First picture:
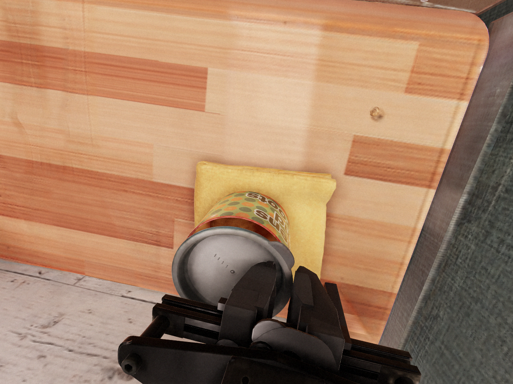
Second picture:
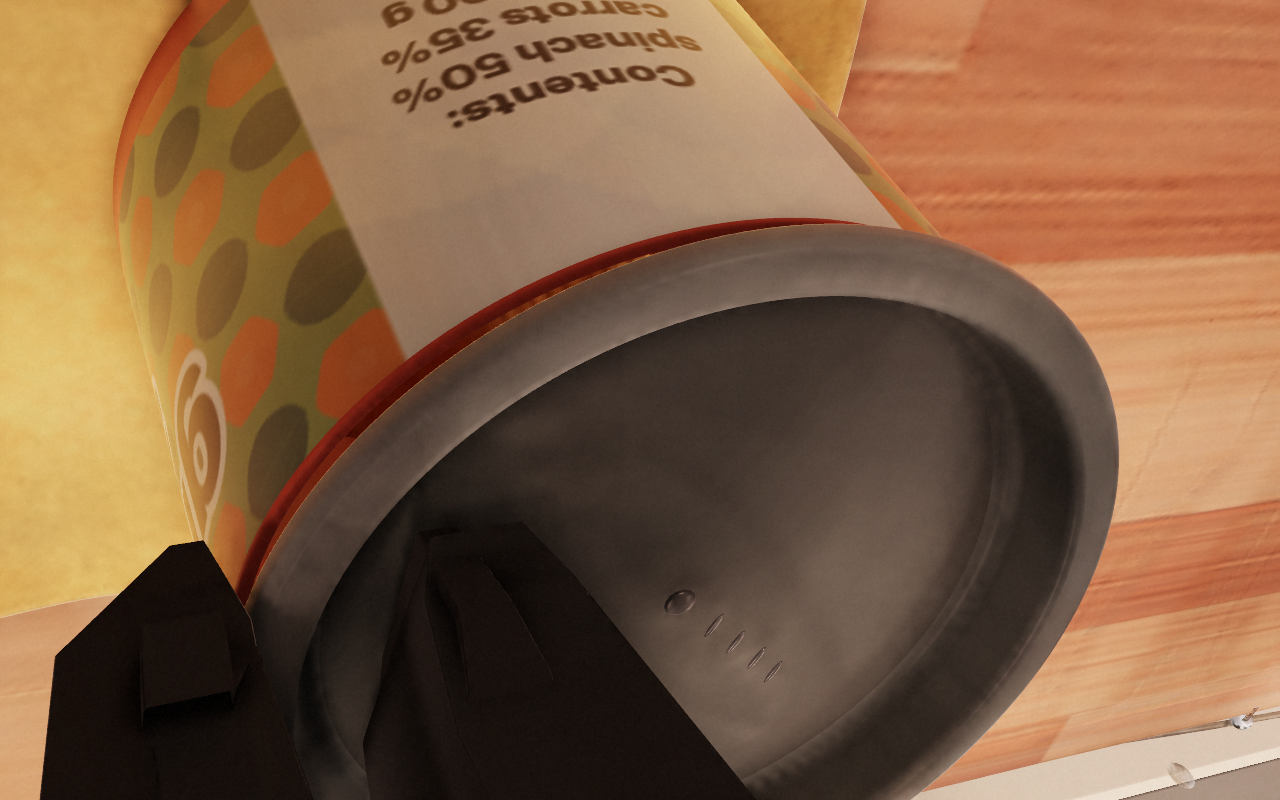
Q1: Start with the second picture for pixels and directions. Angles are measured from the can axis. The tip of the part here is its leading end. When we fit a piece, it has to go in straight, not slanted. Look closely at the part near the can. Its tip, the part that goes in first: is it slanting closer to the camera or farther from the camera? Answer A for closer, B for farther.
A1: B

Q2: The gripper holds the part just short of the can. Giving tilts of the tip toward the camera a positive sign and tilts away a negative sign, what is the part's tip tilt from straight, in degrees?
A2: -6°

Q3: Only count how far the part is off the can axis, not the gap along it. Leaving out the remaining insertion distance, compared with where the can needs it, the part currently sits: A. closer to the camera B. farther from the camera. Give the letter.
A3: A

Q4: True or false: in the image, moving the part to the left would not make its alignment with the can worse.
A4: True

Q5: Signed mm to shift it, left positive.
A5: 1 mm

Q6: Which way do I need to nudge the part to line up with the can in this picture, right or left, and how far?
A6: Left, 1 mm
